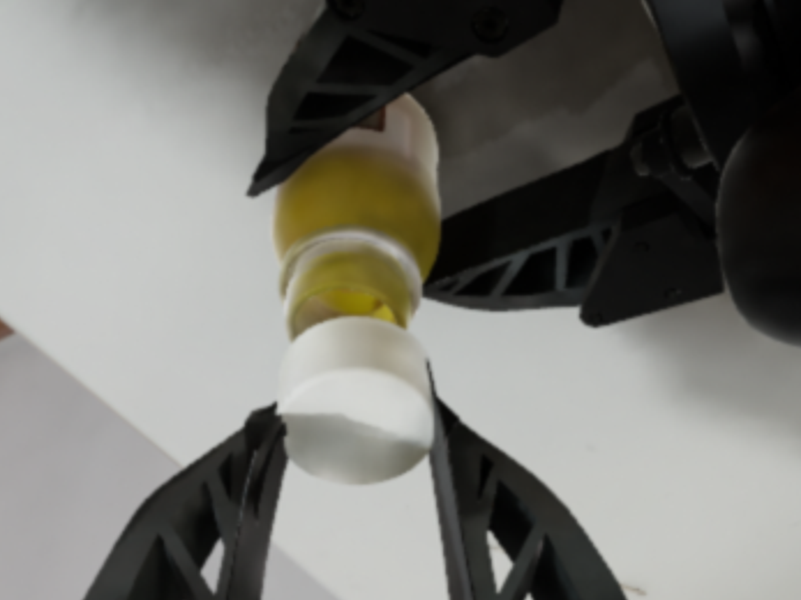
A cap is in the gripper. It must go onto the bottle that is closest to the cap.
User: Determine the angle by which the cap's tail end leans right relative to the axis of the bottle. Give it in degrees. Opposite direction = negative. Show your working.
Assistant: Leading end at (357, 377)
10 mm back along its center line: (357, 410)
If it were straight, that would be at (354, 413)
The difference has a component of 2.7 px right
At about 5.09 px/mm, that's 2.7 / 5.09 = 0.5 mm
Its tail end leans asin(0.5 / 10) = 3° that way, so its leading end points left
=> 3
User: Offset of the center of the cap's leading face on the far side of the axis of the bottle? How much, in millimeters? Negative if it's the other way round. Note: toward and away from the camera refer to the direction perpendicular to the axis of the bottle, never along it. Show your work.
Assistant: Leading end at (357, 377), bottle at (349, 335)
Gap along the axis ≈ 9.7 mm
Pushed straight on, it lands at (359, 346)
Its miss has a component of 9.4 px to the far side
Scale that way ≈ 3.49 px/mm
Offset = 9.4 / 3.49 = 2.7 mm
=> 2.7
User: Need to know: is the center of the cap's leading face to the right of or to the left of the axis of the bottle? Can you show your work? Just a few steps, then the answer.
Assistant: Leading end at (357, 377), bottle at (349, 335)
Gap along the axis ≈ 9.7 mm
Pushed straight on, it lands at (359, 346)
Its miss has a component of 11.6 px right
Scale that way ≈ 4.69 px/mm
Offset = 11.6 / 4.69 = 2.5 mm
=> right
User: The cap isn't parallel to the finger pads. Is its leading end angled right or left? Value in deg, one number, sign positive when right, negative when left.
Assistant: 0
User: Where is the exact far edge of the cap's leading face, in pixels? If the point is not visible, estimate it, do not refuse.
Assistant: (352, 431)
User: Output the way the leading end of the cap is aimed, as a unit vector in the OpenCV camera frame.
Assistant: [-0.06, -0.68, 0.73]
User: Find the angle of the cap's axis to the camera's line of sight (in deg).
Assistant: 40
